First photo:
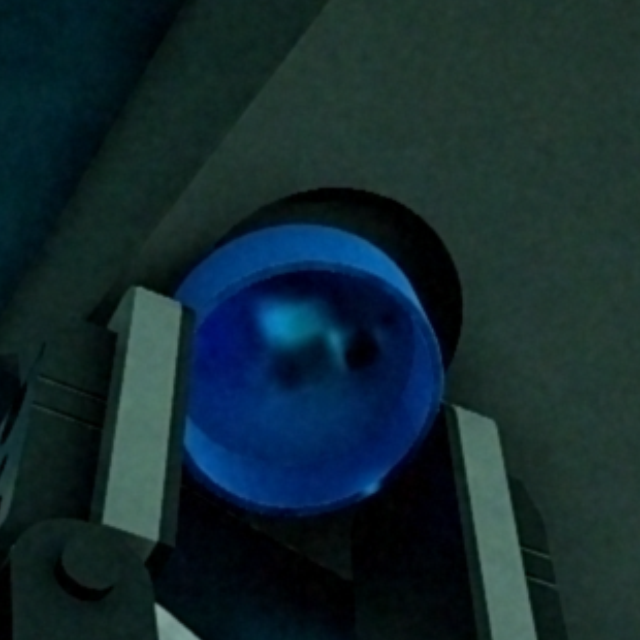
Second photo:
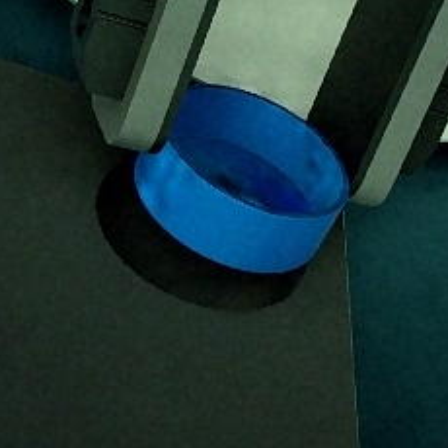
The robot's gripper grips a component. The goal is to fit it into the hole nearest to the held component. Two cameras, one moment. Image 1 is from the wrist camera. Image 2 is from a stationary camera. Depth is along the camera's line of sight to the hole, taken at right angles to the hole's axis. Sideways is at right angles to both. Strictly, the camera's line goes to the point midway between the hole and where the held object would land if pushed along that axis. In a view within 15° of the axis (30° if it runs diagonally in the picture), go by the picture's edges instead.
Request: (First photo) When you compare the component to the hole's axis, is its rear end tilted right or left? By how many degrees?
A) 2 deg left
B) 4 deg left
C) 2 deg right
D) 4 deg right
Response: B
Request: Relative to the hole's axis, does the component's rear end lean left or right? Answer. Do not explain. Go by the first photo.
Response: Left
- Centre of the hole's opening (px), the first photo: (325, 323)
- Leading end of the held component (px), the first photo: (292, 348)
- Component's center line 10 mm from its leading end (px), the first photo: (304, 388)
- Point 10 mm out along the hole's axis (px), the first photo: (344, 360)
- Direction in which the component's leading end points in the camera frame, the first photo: [-0.20, -0.29, 0.94]
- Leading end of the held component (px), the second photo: (228, 201)
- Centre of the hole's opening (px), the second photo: (204, 225)
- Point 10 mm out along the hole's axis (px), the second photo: (228, 176)
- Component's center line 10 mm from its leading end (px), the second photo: (255, 150)
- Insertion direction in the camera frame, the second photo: [-0.39, 0.76, 0.52]
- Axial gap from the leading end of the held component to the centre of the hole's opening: 3 mm
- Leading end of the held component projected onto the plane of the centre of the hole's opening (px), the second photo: (222, 214)
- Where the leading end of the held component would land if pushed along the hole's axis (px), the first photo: (288, 338)
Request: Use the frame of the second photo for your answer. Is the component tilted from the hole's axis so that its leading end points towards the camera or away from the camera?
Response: Towards
